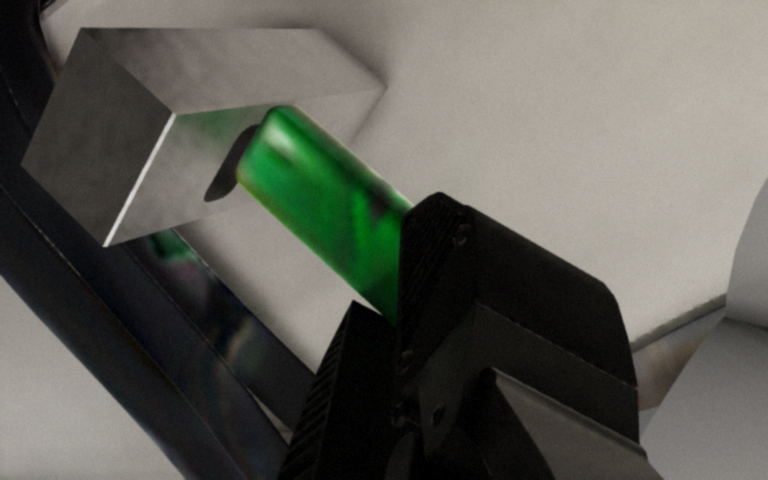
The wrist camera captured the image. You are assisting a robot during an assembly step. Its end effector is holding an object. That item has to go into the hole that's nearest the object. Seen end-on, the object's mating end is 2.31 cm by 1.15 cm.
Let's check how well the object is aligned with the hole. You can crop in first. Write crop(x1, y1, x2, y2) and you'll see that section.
crop(150, 40, 450, 340)
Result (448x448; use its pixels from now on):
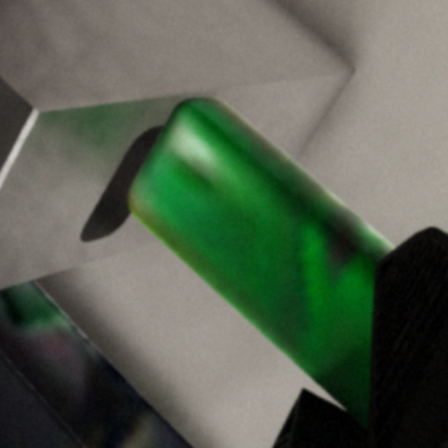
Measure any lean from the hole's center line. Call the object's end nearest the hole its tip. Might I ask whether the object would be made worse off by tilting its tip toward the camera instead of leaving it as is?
No
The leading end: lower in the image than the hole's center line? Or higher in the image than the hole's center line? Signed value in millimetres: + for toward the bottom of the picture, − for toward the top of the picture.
-8.2
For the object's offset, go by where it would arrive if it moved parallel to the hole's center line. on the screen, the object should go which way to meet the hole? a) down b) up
a
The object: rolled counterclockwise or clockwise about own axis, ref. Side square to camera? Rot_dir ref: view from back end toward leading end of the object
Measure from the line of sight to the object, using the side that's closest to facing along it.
Counterclockwise
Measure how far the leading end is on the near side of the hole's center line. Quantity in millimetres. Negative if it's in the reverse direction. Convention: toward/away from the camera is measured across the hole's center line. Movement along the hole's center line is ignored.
4.5
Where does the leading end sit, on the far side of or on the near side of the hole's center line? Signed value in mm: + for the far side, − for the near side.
-4.5
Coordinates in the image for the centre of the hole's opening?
(128, 184)
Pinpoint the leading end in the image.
(162, 145)
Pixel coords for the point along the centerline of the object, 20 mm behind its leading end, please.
(252, 226)
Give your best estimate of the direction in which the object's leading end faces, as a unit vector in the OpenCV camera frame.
[-0.72, -0.65, 0.25]
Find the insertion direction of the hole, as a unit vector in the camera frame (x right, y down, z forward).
[-0.73, -0.65, 0.21]
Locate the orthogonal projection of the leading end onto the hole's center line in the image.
(136, 190)
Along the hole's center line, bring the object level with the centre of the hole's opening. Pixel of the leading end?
(155, 138)
